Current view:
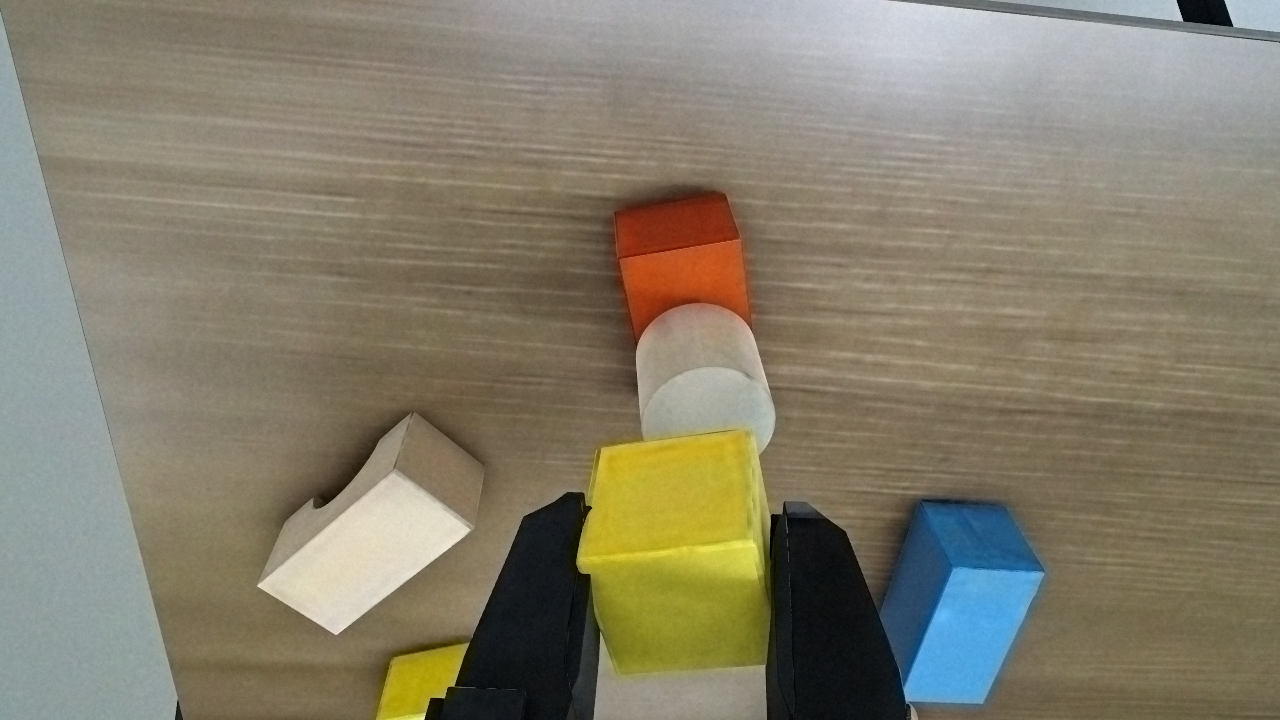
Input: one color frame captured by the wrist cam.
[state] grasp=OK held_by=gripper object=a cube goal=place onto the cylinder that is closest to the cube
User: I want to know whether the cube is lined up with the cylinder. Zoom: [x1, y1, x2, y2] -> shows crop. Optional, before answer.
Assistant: [440, 260, 840, 660]
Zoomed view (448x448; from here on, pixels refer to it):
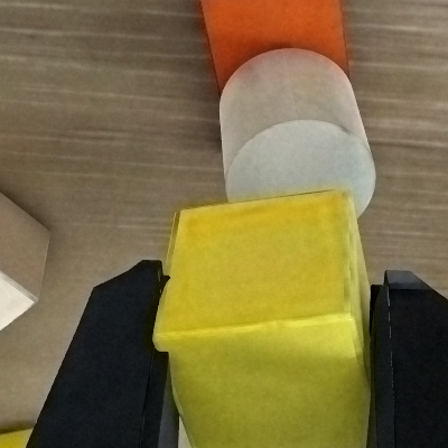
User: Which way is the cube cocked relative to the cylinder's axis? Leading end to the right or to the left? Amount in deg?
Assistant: 7° right
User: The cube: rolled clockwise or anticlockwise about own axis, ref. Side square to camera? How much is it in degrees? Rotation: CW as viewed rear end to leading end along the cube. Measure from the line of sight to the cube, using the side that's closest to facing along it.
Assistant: 13° anticlockwise
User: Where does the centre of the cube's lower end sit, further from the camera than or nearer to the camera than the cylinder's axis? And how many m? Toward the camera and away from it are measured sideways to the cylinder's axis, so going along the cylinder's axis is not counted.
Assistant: 0.0039 m nearer
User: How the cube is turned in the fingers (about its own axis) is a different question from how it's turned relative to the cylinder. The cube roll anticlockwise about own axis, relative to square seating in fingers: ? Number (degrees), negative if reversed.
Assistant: 11
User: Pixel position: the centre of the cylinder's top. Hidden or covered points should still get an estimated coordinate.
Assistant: (301, 184)
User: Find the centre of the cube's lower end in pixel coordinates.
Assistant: (277, 263)
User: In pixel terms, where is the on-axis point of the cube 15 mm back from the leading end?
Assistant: (274, 327)
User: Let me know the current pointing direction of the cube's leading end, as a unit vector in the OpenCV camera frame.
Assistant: [0.08, -0.54, 0.84]
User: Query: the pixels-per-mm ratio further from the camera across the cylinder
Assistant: 4.1
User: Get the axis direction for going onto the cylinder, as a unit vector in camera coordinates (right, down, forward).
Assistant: [-0.04, -0.52, 0.86]
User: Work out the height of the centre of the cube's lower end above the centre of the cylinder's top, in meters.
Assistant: 0.0267
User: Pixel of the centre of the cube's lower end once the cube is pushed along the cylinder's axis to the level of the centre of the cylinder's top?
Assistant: (265, 174)
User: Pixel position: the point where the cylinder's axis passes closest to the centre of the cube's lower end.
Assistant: (318, 274)
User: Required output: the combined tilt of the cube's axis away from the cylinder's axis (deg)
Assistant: 7
